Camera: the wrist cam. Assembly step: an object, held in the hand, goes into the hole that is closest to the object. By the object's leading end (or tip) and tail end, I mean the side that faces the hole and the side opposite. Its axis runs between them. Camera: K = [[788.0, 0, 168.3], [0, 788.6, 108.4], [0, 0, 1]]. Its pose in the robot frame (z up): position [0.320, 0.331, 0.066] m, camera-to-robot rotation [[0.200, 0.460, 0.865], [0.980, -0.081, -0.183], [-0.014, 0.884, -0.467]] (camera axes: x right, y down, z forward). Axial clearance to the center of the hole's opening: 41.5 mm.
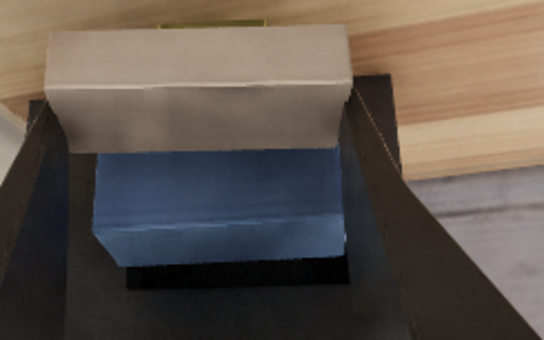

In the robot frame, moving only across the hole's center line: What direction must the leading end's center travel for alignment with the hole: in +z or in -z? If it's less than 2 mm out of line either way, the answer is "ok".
+z
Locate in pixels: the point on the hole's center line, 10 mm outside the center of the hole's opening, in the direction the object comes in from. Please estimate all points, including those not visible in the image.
[235, 246]
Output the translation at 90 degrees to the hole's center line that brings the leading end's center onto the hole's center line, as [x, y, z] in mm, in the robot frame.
[0.0, 3.2, 18.5]
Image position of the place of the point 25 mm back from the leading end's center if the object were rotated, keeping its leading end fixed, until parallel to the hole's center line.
[180, 68]
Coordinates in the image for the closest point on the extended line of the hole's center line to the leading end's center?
[216, 201]
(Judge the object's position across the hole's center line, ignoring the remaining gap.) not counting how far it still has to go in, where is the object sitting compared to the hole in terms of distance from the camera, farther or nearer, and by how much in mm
farther, 18.6 mm
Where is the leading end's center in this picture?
[201, 124]
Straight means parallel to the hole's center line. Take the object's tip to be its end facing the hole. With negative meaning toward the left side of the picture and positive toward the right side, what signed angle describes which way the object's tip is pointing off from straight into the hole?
-7°
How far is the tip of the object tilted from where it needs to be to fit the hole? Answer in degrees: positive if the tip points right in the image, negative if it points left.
-7°
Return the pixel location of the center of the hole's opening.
[239, 258]
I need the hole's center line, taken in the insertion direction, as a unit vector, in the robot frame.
[1.00, 0.00, 0.00]
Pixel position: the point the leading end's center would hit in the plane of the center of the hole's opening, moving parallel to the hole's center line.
[226, 192]
